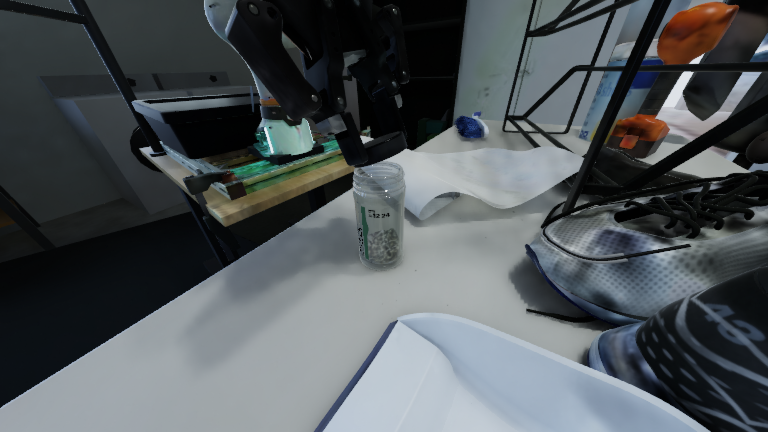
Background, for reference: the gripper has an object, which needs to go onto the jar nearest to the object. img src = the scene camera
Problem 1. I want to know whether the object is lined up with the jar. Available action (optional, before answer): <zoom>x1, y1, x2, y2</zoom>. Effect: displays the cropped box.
<zoom>330, 120, 430, 220</zoom>
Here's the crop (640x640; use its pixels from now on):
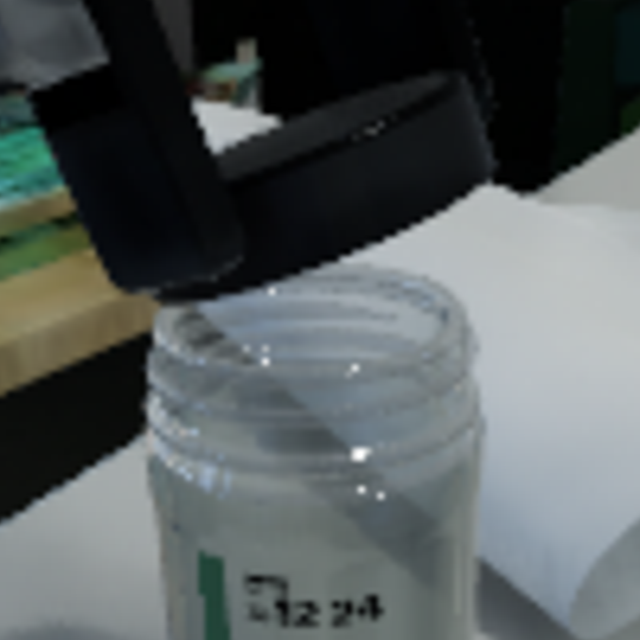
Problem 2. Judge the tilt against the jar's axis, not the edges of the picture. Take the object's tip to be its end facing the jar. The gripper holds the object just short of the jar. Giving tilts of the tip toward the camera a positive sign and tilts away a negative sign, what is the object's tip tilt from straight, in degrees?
+8°
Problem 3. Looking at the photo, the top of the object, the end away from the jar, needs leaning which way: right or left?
right
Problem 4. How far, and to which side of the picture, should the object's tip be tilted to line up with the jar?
19° to the left
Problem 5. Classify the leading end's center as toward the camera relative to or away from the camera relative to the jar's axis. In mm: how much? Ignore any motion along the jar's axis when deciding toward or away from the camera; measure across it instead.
Unclear from this view: somewhere between 0.0 mm and 11.0 mm away. I'd look again from closer, or from another side.
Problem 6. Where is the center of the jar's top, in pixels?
(309, 311)
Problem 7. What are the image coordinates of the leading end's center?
(321, 231)
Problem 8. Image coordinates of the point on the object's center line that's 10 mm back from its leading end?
(295, 160)
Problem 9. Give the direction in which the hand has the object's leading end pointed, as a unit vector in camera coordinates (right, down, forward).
[0.35, 0.85, 0.39]
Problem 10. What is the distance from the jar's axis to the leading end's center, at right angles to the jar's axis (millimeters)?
7.1 mm
